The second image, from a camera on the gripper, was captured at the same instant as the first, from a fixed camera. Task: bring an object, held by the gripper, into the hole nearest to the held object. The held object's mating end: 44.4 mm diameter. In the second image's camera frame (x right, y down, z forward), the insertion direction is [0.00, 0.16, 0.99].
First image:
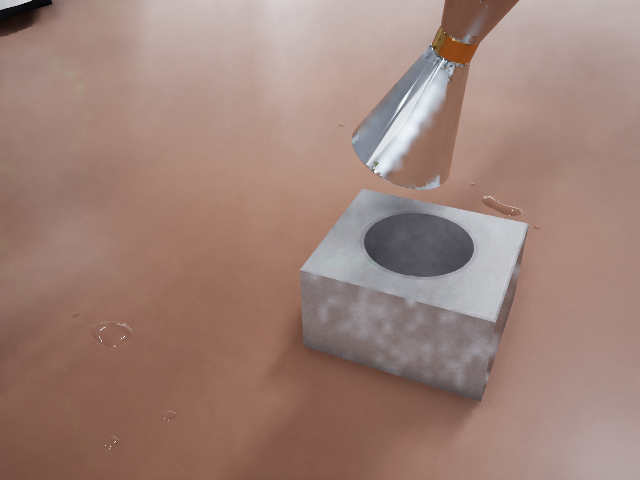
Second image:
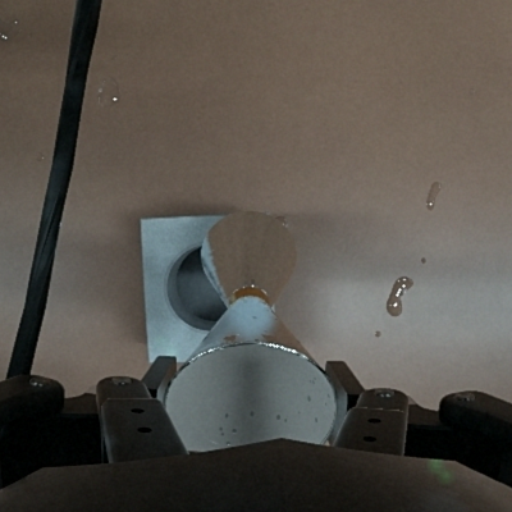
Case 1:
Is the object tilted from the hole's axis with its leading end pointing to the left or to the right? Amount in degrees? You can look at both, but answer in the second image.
0.0°
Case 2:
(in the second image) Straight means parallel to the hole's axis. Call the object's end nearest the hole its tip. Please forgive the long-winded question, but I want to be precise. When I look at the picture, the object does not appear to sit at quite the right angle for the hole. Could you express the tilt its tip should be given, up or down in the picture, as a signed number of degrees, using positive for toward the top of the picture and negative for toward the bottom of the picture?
-20.7°
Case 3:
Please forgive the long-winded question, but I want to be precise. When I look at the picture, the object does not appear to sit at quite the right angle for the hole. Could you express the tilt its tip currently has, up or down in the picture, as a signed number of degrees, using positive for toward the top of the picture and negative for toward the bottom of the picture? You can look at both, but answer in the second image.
+20.7°
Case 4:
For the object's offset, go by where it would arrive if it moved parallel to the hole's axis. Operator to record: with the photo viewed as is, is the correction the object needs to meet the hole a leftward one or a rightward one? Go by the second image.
Leftward
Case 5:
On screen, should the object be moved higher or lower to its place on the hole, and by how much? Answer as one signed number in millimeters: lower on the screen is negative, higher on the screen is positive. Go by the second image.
-17.4 mm
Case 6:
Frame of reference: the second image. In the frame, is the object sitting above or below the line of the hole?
Above
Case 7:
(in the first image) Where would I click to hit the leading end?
[400, 153]
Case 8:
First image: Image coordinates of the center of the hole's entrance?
[418, 242]
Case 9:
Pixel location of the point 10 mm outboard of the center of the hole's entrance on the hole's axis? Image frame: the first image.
[420, 222]
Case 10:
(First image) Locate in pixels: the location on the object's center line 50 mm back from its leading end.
[451, 51]
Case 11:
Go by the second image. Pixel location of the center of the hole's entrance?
[210, 288]
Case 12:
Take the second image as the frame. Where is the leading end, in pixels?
[249, 256]
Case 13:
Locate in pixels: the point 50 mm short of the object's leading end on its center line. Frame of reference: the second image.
[249, 305]
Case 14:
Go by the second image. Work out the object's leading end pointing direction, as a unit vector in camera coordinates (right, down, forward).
[0.00, -0.20, 0.98]
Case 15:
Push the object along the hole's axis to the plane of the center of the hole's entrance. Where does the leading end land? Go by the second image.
[248, 254]
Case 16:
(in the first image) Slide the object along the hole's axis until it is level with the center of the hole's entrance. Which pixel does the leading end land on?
[397, 209]
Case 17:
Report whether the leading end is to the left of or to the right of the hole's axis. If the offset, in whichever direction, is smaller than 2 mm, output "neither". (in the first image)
left
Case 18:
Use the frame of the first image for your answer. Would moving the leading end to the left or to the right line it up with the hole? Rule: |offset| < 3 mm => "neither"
right
